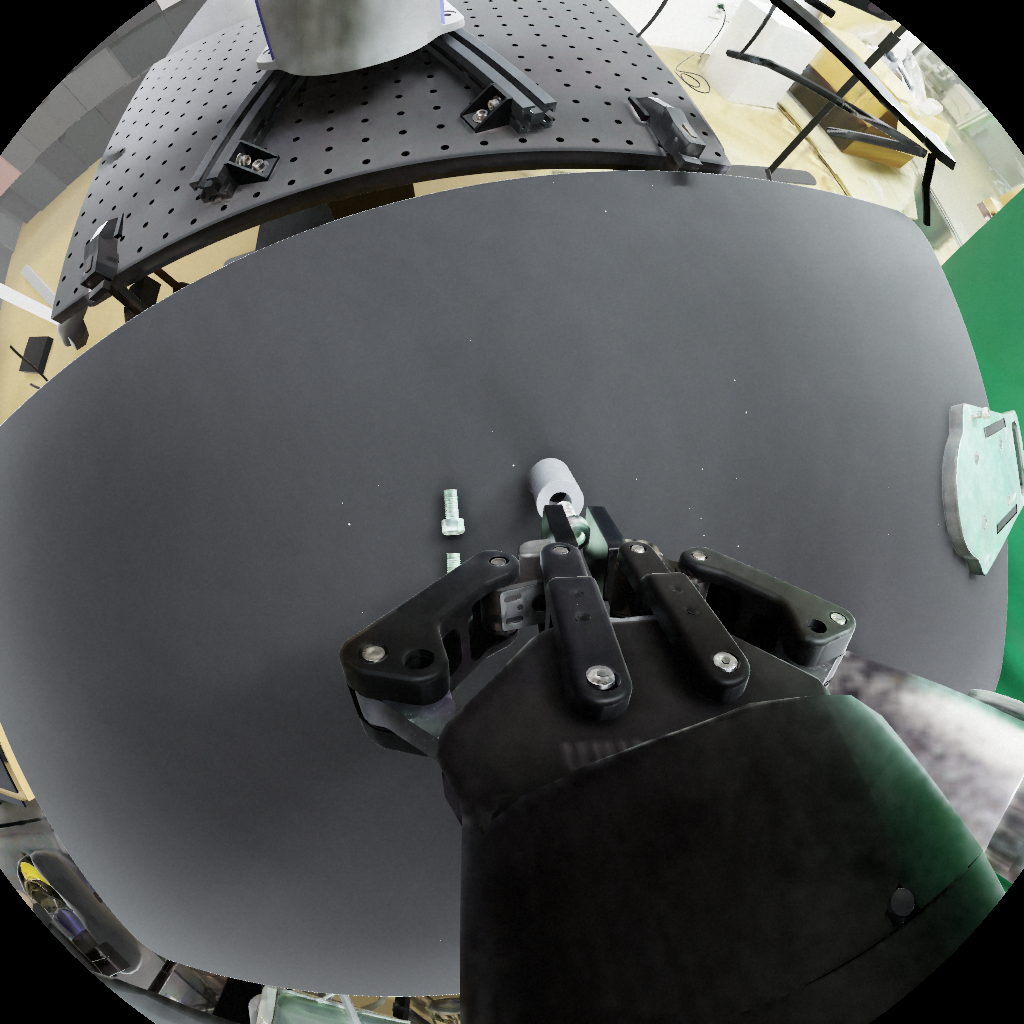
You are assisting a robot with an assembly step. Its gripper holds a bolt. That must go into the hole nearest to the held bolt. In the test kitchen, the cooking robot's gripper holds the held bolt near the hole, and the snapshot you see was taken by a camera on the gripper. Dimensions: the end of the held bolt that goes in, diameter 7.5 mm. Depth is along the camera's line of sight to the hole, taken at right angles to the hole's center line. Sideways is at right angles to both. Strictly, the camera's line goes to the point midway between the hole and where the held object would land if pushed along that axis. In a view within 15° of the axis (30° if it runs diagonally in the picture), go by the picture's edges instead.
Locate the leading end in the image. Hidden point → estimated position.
[563, 508]
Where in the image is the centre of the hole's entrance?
[560, 503]
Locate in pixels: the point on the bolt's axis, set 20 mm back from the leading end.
[574, 532]
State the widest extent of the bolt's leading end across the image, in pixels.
18 px
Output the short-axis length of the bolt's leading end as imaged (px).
15 px
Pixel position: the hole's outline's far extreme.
[564, 512]
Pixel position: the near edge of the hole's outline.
[556, 493]
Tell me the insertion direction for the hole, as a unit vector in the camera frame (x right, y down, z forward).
[-0.05, -0.39, 0.92]
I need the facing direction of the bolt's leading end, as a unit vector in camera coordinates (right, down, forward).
[-0.11, -0.47, 0.88]
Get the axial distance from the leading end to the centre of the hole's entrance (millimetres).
12.9 mm
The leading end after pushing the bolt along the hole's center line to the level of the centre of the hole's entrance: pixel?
[559, 498]
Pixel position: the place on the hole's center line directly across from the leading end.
[564, 514]
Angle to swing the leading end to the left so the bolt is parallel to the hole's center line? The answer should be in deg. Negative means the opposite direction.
-1.3
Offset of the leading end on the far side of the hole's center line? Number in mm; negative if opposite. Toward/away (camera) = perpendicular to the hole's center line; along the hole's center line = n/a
-2.5
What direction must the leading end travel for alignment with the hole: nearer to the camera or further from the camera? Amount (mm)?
Further, 2.5 mm
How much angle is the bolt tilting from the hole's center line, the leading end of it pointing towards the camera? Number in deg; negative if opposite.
6.3
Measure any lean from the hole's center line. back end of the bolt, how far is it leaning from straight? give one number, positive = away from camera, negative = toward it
+6.3°
